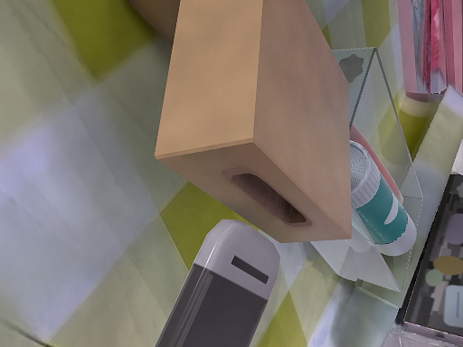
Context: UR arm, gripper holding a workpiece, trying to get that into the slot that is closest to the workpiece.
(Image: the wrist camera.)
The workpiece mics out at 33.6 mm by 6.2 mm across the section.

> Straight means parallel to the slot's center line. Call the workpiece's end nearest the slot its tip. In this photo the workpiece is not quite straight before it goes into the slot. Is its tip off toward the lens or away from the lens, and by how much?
Toward the lens, 7°

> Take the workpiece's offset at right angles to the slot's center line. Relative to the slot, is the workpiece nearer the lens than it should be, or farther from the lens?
Farther

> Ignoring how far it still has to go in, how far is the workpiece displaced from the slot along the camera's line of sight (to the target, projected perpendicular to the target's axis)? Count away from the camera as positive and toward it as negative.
+9.8 mm

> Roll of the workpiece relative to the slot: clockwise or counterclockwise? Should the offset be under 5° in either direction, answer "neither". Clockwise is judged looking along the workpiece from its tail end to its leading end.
neither

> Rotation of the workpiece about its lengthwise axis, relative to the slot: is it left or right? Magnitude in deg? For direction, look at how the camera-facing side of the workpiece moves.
Left, 1°

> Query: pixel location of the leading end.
(256, 232)

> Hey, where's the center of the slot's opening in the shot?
(272, 201)

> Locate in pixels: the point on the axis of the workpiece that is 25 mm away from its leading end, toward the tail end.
(216, 324)

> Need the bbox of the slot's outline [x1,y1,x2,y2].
[225, 172, 310, 223]

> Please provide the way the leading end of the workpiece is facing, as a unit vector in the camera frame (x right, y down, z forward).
[0.41, -0.88, 0.24]

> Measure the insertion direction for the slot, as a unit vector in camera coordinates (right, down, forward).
[0.08, -0.91, 0.40]

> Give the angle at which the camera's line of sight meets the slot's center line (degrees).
69°

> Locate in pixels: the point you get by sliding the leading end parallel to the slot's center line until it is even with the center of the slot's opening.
(257, 213)
